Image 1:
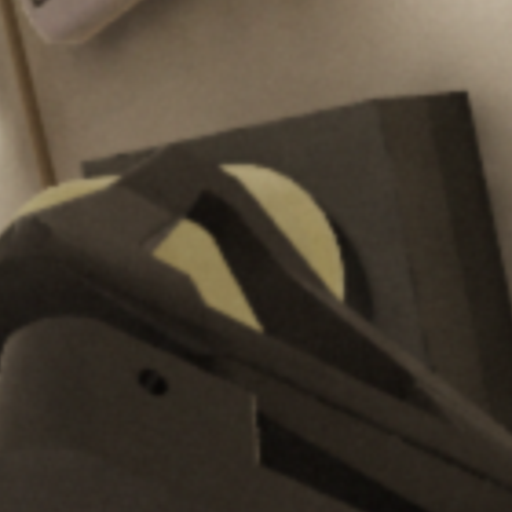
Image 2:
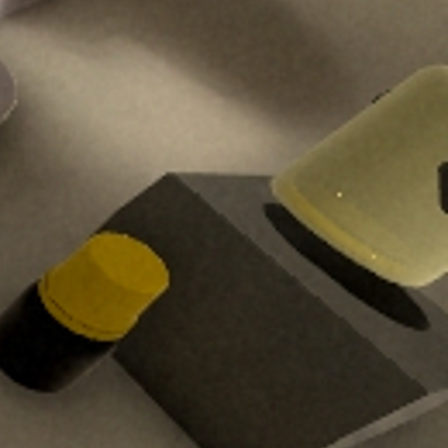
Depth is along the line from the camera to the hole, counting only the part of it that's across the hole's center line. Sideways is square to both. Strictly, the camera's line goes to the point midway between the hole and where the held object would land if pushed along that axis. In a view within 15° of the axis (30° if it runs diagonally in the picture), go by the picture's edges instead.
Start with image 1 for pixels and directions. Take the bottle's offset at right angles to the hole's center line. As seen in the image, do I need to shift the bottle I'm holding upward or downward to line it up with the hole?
downward
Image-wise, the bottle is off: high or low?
High
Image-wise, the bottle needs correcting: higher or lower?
Lower
